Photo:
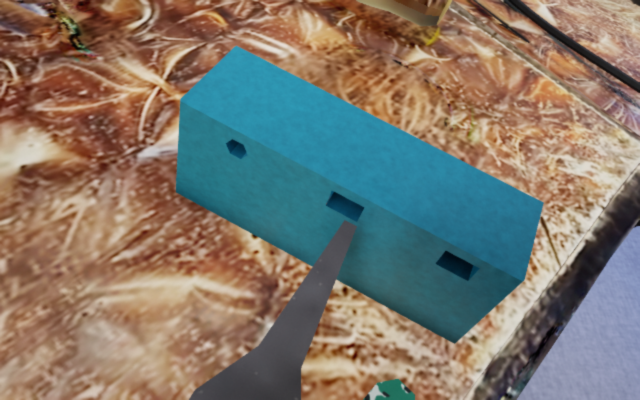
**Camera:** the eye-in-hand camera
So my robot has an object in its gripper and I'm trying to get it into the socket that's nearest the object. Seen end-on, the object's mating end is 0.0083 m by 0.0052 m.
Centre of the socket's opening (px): (344, 206)
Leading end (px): (348, 228)
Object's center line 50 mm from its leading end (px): (274, 369)
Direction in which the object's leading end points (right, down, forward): [0.37, -0.61, 0.70]
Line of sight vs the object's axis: 46.7°
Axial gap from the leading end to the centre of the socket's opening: 0.7 cm
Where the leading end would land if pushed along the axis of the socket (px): (357, 212)
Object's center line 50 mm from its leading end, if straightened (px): (266, 375)
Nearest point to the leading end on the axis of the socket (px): (335, 222)
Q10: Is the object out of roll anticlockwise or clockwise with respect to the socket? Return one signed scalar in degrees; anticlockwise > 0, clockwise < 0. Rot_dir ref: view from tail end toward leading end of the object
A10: 0.9
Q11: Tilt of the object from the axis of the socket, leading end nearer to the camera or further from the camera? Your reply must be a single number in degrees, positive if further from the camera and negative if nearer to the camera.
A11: 5.9
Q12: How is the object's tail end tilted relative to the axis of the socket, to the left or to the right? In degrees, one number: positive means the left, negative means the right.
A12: -0.8
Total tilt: 5.9°
